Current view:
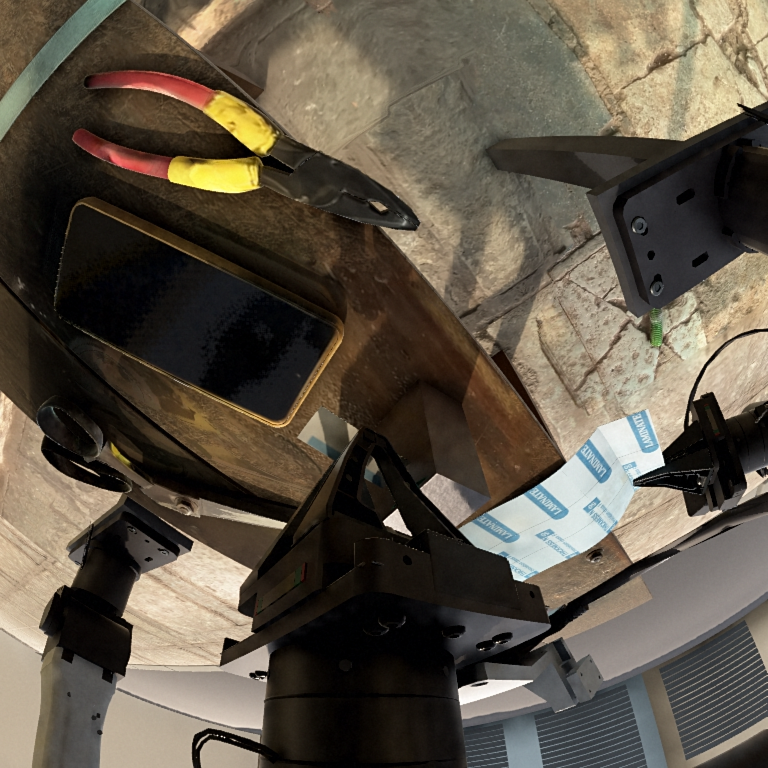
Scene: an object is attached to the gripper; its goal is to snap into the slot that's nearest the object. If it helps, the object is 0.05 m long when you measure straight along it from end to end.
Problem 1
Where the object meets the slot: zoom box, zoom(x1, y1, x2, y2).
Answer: zoom(270, 370, 460, 560)
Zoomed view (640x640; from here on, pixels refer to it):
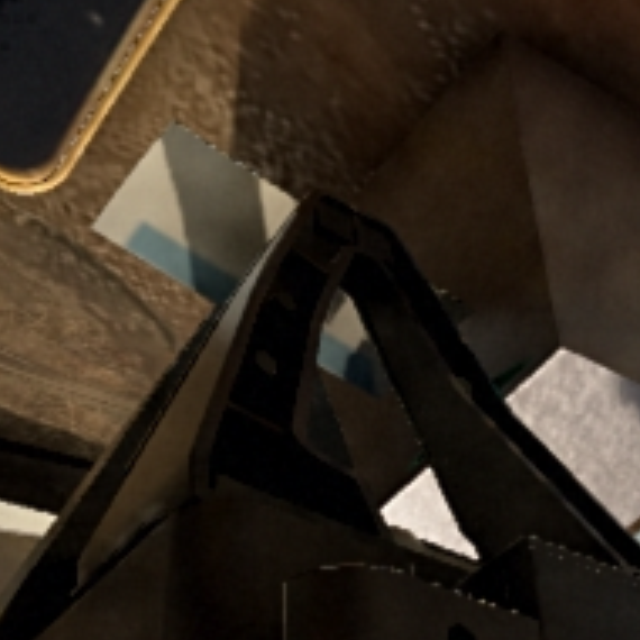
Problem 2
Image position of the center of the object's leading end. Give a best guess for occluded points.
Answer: (427, 353)
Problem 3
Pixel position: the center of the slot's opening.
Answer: (467, 409)
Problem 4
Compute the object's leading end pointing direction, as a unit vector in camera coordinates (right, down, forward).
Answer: [0.80, 0.55, 0.24]
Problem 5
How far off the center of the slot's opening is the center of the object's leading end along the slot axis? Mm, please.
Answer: 1.0 mm
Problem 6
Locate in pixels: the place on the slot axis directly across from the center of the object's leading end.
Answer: (460, 406)
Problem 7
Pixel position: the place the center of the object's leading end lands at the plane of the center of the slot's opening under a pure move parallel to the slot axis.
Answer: (432, 356)
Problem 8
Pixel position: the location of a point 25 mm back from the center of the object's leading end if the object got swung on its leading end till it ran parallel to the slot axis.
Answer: (280, 285)
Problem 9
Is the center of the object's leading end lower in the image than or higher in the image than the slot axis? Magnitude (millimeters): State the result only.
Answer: 4.8 mm higher
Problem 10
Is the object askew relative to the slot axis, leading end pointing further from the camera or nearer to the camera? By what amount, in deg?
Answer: 5° nearer
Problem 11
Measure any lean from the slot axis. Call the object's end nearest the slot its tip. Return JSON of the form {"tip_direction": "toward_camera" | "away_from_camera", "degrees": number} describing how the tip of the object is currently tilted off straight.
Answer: {"tip_direction": "toward_camera", "degrees": 5}
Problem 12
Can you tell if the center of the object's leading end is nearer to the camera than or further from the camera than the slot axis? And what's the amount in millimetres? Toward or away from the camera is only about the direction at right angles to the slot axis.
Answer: 15.4 mm further
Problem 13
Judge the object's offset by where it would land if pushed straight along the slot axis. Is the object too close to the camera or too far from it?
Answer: Too far
